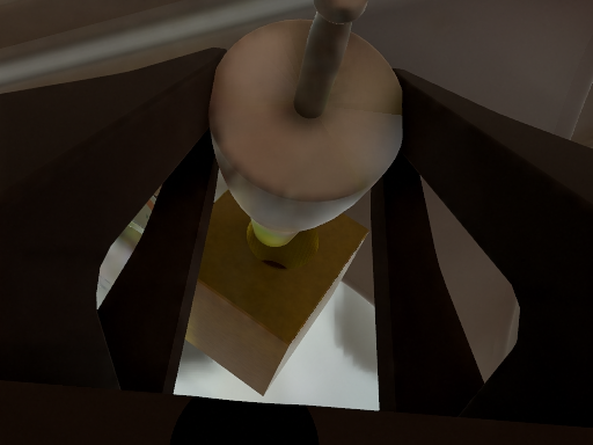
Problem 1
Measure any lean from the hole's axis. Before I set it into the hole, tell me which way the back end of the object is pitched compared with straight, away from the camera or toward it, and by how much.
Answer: Toward the camera by 19°
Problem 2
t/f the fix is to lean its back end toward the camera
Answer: false
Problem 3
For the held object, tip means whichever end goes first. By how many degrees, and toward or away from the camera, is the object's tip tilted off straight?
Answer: 19 degrees, away from the camera.
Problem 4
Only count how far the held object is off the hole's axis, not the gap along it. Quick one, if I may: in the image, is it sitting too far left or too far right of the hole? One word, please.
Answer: left
